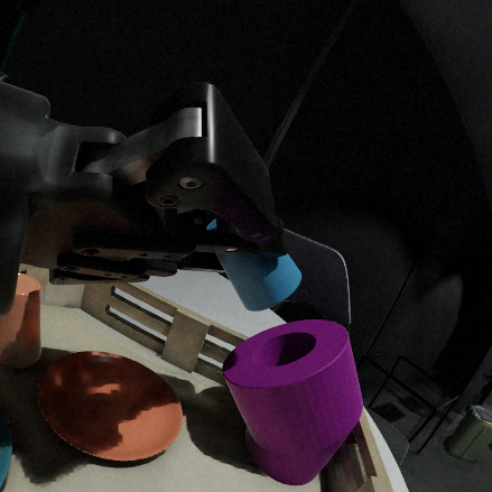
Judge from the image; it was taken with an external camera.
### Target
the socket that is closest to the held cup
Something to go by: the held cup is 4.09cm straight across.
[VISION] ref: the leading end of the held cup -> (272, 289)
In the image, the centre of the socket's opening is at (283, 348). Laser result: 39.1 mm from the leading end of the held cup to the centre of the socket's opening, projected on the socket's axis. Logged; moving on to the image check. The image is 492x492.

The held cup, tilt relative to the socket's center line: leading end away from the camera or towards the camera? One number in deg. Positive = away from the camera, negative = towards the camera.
13
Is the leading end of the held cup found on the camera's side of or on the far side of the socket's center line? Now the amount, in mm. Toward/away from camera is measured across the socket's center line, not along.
4.0 mm to the far side
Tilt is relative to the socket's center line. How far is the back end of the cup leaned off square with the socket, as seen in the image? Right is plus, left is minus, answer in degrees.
-14°
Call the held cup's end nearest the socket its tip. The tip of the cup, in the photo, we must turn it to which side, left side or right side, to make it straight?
left
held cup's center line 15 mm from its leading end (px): (260, 270)
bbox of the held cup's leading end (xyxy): [244, 268, 301, 311]
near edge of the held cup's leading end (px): (279, 303)
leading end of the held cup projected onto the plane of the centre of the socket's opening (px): (289, 343)
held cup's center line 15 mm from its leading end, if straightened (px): (265, 266)
